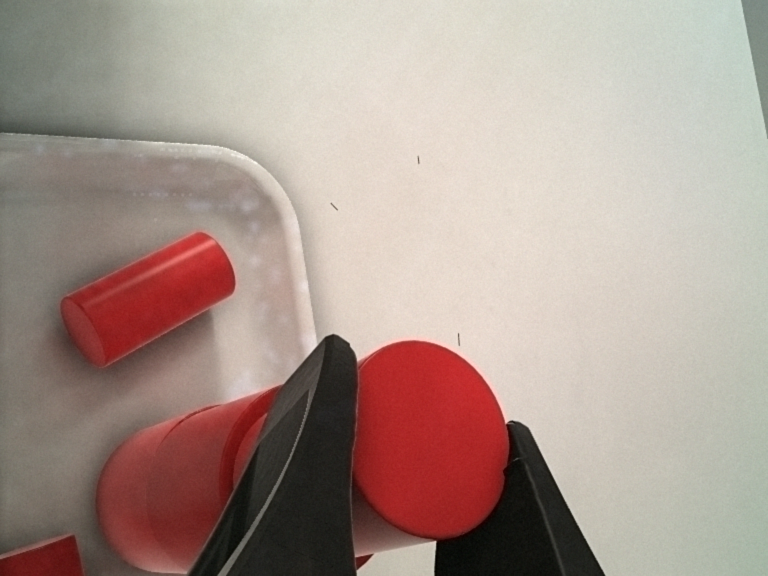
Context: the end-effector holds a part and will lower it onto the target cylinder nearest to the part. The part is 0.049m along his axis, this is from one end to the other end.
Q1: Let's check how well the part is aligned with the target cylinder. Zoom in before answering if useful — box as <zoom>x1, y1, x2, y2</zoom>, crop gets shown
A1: <zoom>120, 176, 520, 576</zoom>
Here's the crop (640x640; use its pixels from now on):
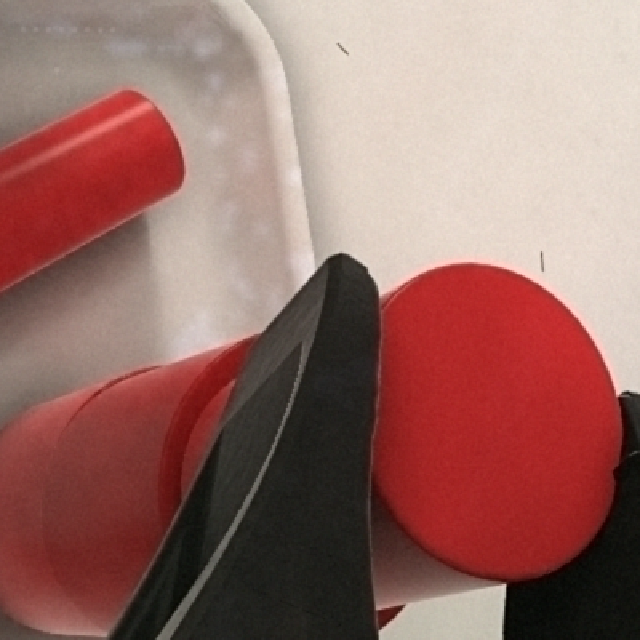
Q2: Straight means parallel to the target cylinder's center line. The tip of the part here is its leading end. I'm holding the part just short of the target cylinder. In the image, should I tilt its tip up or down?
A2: Up
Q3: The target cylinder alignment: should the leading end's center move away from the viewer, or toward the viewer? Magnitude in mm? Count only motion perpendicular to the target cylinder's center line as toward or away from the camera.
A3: 3.1 mm away
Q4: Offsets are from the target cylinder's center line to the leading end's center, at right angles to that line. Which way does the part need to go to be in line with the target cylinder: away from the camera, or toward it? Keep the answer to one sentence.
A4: It needs to go away from the camera.
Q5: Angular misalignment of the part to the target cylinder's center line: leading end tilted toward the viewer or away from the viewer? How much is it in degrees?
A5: 1° away
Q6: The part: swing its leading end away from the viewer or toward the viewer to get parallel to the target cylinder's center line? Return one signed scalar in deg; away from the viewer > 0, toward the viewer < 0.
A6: -1
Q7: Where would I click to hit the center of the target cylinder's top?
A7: (311, 486)
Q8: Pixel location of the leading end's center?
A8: (300, 489)
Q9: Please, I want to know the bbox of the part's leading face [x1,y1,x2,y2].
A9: [180, 363, 411, 622]
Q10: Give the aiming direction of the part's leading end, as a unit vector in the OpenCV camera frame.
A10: [-0.50, 0.34, 0.79]
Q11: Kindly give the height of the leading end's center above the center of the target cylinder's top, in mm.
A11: 2.5
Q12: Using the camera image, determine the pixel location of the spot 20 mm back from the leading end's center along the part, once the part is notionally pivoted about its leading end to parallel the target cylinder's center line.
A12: (376, 478)
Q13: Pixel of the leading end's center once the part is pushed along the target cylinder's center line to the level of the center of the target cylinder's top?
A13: (292, 490)
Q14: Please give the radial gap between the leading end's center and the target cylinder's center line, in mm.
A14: 3.1
